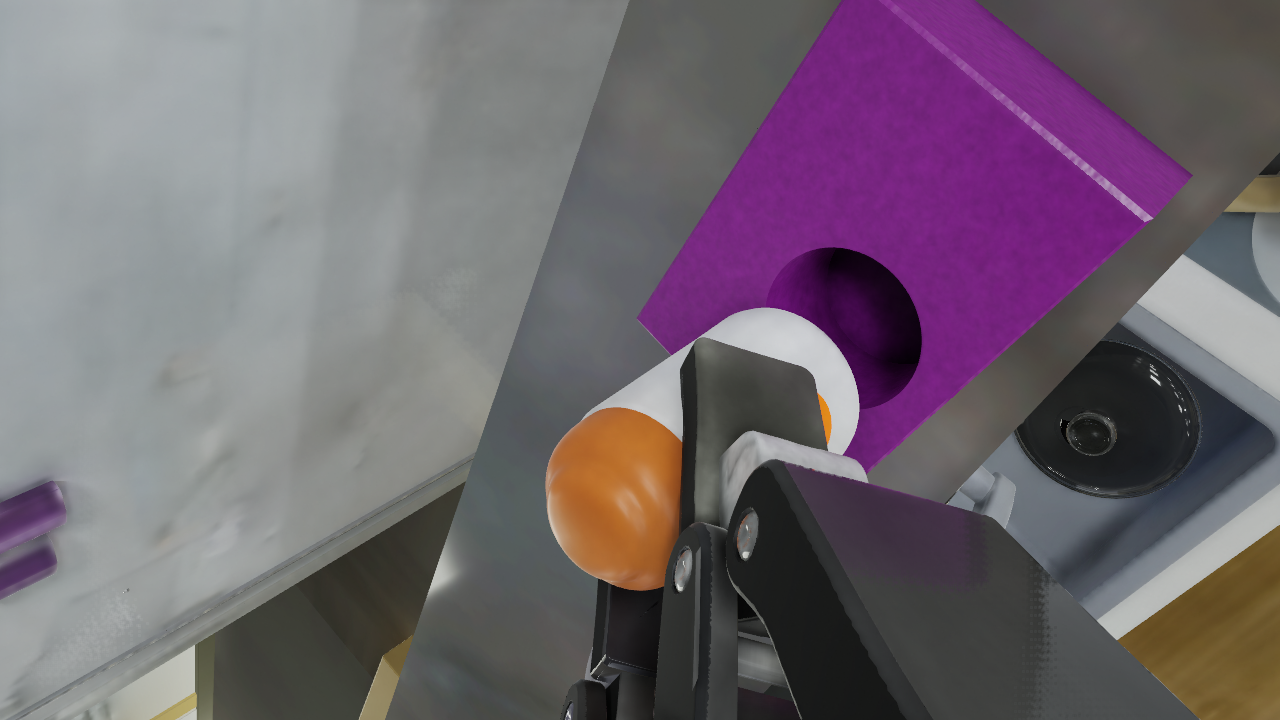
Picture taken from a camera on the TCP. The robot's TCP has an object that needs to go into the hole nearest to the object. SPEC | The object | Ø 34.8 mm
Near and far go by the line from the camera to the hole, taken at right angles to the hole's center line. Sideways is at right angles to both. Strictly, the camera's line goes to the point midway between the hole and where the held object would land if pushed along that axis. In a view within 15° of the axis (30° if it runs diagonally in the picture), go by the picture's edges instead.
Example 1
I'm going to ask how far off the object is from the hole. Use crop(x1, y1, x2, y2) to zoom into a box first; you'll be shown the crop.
crop(500, 80, 1050, 630)
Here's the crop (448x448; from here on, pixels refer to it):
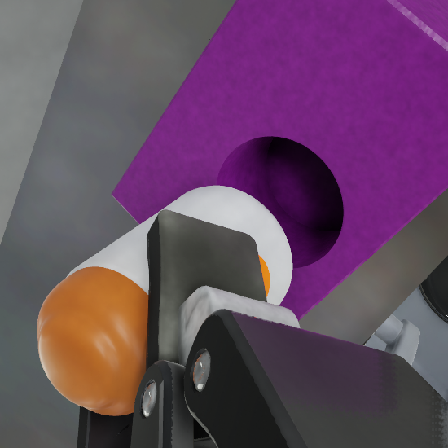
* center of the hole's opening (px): (275, 204)
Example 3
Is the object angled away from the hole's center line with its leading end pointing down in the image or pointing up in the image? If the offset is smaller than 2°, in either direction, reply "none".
none
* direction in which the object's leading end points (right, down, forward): [0.61, -0.34, 0.71]
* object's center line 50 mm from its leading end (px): (101, 344)
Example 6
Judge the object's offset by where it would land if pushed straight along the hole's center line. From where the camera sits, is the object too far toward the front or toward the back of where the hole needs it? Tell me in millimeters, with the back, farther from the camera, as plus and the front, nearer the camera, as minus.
+6 mm
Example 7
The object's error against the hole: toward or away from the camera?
Away
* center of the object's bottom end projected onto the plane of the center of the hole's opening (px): (266, 224)
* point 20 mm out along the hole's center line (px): (237, 229)
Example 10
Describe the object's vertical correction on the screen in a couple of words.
Move it up
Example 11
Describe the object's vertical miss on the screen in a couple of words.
Too far down
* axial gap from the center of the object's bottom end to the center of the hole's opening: 0.019 m
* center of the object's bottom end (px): (230, 250)
